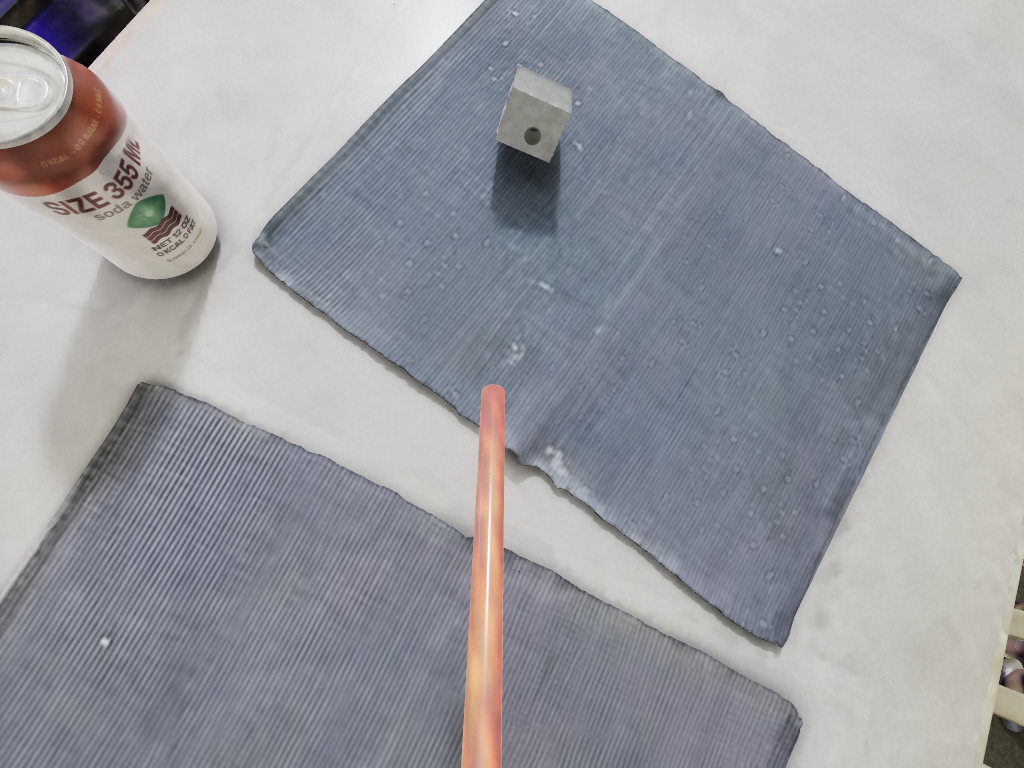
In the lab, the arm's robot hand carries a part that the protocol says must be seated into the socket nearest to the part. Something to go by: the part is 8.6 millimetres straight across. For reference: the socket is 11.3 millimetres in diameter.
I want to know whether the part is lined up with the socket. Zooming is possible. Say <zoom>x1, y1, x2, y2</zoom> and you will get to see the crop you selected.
<zoom>250, 30, 720, 500</zoom>
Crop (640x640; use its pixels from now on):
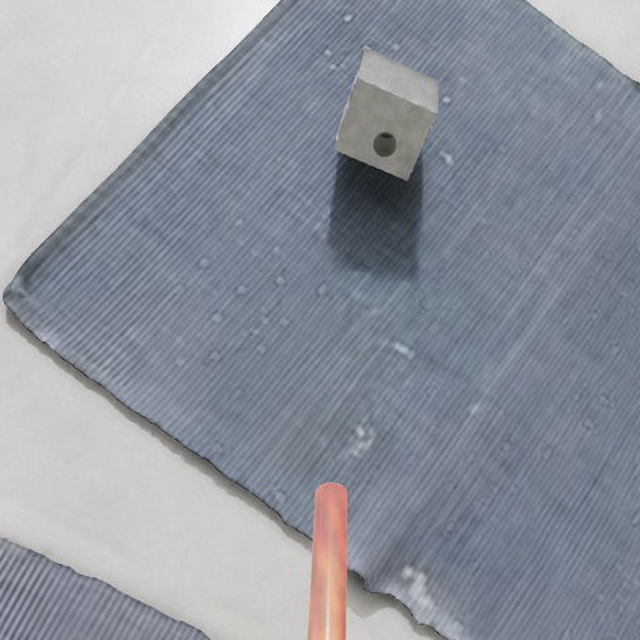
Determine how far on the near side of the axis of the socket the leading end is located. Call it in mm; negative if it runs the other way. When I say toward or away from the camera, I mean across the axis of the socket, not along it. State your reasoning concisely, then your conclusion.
Leading end at (331, 492), socket at (384, 144)
Gap along the axis ≈ 213.6 mm
Pushed straight in, it lands at (383, 150)
Its miss has a component of 6.2 px to the far side
Scale that way ≈ 2.17 px/mm
Offset = 6.2 / 2.17 = 2.9 mm
Answer: -2.9
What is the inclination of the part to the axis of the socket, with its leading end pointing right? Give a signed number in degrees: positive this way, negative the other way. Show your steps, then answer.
Leading end at (331, 492)
30 mm back along its center line: (328, 588)
If it were straight, that would be at (316, 589)
The difference has a component of 11.4 px right
At about 4.21 px/mm, that's 11.4 / 4.21 = 2.7 mm
Its tail end leans asin(2.7 / 30) = 5° that way, so its leading end points left
Answer: -5
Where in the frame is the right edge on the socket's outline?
(396, 146)
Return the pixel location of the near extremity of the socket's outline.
(386, 132)
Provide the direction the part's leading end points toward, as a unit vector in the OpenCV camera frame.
[0.00, -0.75, 0.67]
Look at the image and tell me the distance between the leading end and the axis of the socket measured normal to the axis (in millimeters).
2.8 mm
